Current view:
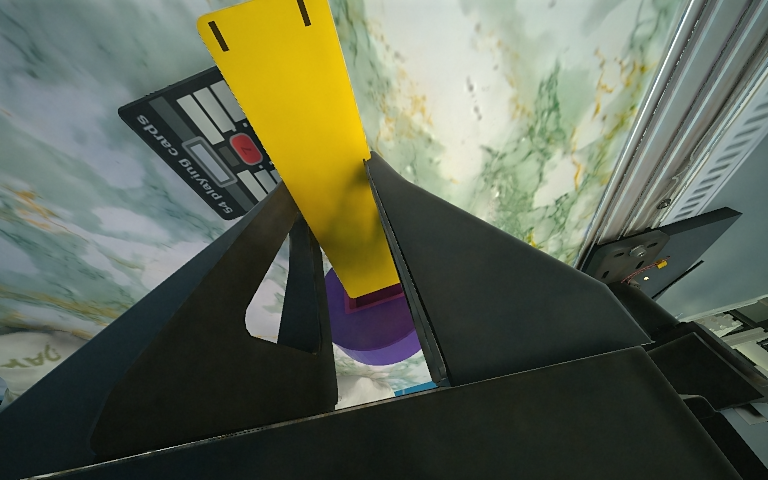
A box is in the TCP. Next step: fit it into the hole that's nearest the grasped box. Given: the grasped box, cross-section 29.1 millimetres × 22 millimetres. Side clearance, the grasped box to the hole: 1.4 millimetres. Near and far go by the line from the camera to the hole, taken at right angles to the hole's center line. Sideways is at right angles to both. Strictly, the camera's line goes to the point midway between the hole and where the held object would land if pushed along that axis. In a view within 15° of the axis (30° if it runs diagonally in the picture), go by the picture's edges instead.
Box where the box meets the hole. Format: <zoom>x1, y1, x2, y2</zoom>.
<zoom>180, 70, 530, 420</zoom>
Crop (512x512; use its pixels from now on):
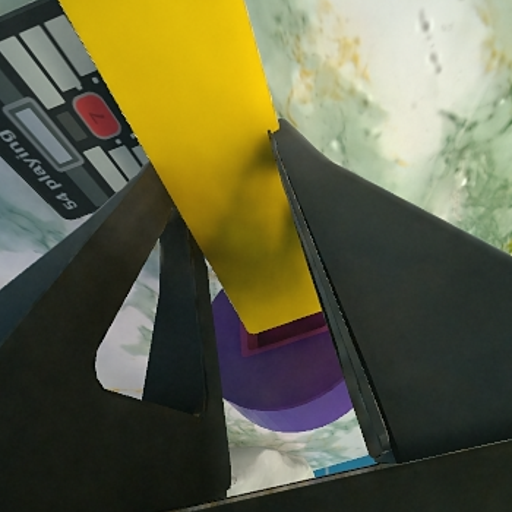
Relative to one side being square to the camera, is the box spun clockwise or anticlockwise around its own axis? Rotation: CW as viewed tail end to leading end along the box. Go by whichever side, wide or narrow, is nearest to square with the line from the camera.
Clockwise
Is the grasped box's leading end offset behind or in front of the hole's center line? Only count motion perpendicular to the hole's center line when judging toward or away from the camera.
In front
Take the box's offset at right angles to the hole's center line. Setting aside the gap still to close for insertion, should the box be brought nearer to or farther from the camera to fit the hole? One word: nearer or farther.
farther
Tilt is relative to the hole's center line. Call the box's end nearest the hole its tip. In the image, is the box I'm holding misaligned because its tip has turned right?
No
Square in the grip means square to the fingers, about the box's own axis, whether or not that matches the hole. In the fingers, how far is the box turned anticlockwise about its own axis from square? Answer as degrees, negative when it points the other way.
6.3
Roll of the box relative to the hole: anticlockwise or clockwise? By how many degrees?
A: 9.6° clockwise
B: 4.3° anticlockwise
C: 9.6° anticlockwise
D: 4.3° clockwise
B
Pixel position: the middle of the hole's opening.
x=282, y=312
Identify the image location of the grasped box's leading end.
x=283, y=300
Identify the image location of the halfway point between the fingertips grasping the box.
x=231, y=160
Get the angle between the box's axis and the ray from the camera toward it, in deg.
42.6
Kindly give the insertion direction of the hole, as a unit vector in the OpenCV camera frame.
[0.30, 0.69, 0.66]
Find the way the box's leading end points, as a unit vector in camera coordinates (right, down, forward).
[0.23, 0.73, 0.64]
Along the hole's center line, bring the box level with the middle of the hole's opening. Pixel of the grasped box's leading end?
x=294, y=320
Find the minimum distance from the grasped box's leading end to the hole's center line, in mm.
7
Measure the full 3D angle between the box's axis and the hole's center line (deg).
4.6
